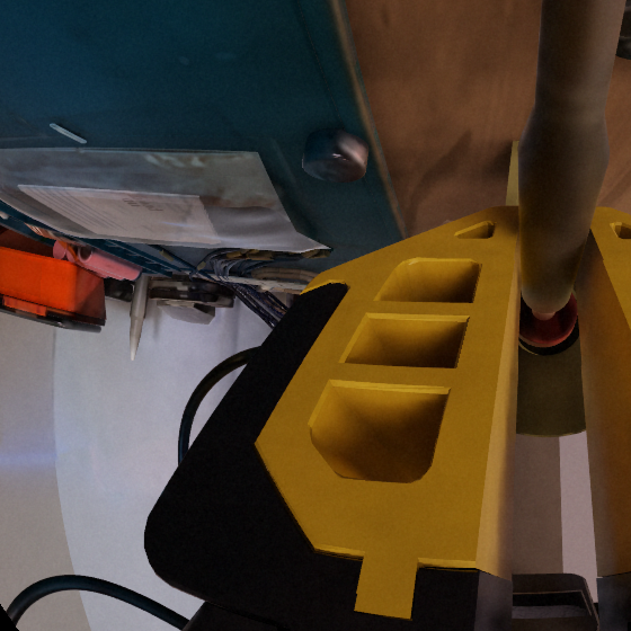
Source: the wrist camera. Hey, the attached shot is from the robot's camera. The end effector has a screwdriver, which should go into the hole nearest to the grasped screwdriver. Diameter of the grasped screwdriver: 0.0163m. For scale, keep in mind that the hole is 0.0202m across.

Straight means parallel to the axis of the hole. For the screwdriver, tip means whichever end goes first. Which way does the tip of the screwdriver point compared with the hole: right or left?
Left

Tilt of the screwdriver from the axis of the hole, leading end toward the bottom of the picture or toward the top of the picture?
Down

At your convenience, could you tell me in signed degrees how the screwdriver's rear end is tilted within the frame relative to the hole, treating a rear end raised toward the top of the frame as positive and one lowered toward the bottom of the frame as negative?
+10°

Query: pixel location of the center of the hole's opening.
[545, 316]

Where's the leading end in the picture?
[542, 316]

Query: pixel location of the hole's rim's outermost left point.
[506, 316]

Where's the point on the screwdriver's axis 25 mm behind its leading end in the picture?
[547, 283]

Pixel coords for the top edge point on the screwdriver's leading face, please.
[542, 285]

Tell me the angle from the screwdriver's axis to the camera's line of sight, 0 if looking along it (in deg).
15

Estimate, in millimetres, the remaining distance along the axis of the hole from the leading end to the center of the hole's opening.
Unclear from nearly end-on: probably 0 to 9 mm. A side view would help.

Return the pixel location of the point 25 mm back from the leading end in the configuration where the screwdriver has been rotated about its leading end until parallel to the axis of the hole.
[534, 304]

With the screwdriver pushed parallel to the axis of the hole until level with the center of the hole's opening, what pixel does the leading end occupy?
[543, 317]
